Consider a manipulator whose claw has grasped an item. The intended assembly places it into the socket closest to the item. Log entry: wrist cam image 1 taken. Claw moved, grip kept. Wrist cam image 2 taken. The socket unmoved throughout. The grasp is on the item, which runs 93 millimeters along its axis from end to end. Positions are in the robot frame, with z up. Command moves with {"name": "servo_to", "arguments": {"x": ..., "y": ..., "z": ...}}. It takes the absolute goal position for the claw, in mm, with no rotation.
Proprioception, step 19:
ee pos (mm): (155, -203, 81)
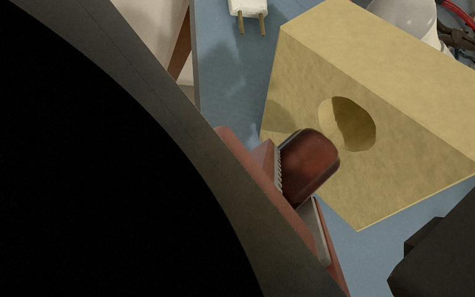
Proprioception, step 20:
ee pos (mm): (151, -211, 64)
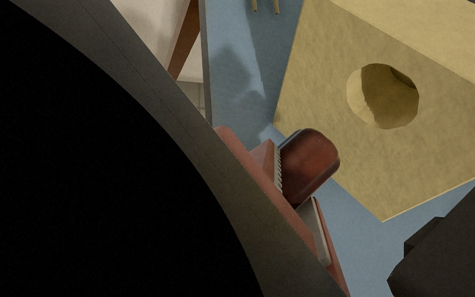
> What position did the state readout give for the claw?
(151, -211, 64)
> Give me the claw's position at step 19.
(155, -203, 81)
